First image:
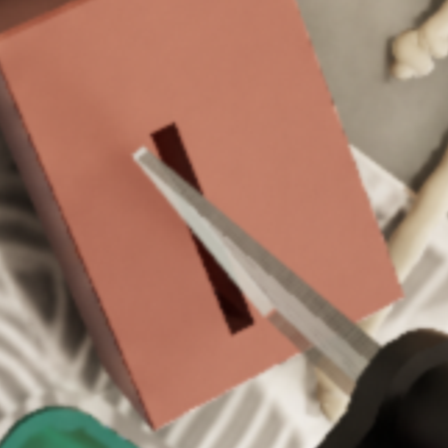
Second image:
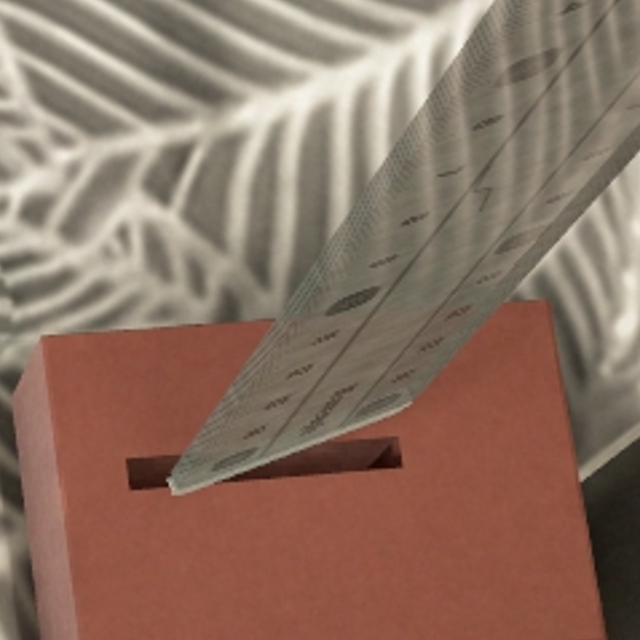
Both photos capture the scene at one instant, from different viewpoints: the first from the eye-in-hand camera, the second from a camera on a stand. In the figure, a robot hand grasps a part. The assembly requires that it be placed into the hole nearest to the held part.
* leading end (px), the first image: [198, 227]
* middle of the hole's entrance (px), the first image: [203, 230]
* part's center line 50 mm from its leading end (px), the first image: [337, 352]
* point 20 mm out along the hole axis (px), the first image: [255, 272]
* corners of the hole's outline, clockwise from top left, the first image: [150, 133], [174, 122], [254, 323], [231, 335]
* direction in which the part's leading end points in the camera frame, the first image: [-0.33, -0.14, 0.93]
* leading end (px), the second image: [285, 447]
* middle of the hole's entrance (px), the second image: [265, 463]
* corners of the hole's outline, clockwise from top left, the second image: [125, 458], [398, 436], [403, 467], [129, 490]
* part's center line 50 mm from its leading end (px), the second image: [407, 295]
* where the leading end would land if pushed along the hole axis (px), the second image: [280, 453]
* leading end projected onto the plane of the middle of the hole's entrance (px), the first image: [192, 222]
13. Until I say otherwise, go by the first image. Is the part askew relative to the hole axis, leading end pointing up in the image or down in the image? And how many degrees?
0 deg
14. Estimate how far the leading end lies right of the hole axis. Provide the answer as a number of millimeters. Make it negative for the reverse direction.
-1.6
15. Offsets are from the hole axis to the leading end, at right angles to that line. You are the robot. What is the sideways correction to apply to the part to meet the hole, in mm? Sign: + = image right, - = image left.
+1.6 mm
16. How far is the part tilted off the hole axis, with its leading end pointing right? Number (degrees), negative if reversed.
+1
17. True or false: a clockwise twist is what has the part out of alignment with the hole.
False
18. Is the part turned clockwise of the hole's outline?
No.
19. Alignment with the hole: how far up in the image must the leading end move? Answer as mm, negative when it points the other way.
-1.3
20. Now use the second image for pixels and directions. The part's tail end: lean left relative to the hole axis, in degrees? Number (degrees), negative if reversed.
0
